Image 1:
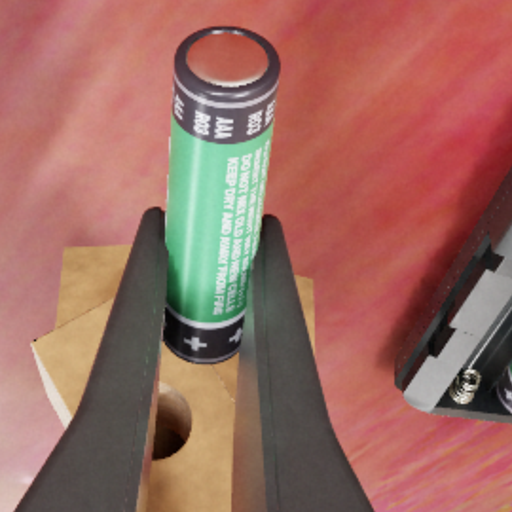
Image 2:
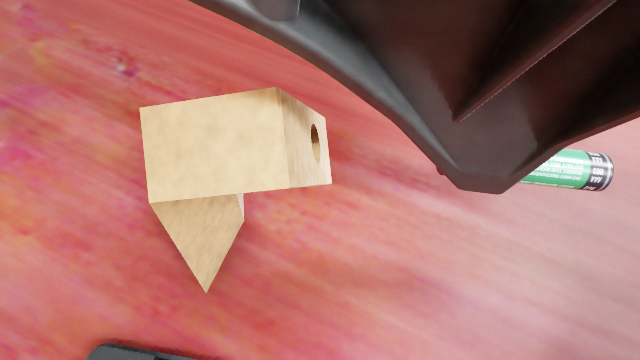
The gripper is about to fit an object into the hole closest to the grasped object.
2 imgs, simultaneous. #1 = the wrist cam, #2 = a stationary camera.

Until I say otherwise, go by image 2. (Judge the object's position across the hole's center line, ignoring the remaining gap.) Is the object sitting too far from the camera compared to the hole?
No
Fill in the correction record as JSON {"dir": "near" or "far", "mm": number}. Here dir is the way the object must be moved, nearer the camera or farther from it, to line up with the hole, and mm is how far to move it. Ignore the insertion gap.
{"dir": "far", "mm": 1}
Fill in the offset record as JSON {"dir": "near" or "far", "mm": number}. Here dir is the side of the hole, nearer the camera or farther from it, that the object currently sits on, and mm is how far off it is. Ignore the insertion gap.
{"dir": "near", "mm": 1}
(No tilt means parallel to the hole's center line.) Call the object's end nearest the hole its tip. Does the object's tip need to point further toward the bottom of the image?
Yes
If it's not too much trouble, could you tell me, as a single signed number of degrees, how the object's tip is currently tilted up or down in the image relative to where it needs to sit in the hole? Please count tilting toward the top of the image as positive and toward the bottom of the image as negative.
+13°
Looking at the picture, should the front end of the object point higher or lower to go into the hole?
lower
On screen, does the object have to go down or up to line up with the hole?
Up
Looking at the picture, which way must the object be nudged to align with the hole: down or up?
Up
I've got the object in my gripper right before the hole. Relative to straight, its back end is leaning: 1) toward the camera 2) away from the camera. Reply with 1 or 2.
2
